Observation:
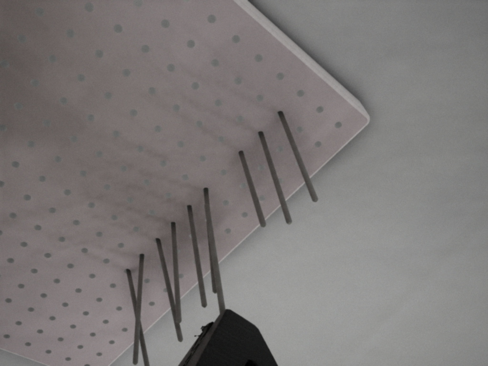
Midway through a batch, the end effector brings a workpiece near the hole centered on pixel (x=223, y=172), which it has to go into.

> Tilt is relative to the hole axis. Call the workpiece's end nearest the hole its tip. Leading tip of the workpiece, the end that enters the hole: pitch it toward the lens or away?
Away
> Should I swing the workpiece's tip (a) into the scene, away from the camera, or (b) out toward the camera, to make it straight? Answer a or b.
a
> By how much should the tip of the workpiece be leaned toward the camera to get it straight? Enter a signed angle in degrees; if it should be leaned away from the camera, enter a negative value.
-4°
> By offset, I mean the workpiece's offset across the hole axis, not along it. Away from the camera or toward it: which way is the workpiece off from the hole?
toward
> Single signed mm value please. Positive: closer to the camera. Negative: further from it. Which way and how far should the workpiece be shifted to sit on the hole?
-1.8
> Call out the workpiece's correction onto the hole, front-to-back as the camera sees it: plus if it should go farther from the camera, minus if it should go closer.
+1.8 mm
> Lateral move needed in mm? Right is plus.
7.5 mm
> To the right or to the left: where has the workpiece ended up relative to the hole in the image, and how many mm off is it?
To the left, 7.5 mm
